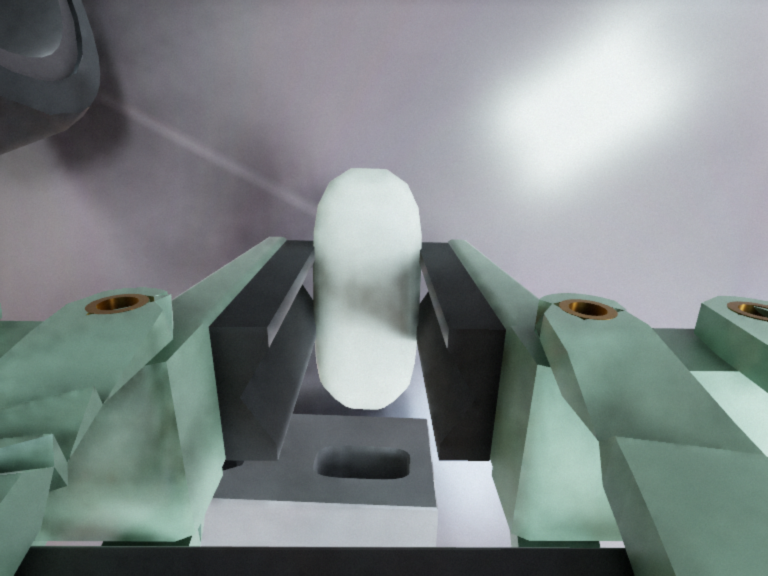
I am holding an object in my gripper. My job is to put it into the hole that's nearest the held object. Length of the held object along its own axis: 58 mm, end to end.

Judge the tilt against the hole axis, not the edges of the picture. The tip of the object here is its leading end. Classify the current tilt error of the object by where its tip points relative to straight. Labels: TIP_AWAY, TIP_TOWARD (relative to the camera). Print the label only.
TIP_TOWARD
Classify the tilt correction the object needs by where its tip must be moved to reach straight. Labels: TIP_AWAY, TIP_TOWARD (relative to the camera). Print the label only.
TIP_AWAY
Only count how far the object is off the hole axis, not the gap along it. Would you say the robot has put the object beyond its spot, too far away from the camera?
No
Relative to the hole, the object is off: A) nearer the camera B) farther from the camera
A
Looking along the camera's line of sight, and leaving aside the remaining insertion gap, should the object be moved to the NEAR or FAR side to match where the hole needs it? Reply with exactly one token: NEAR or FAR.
FAR
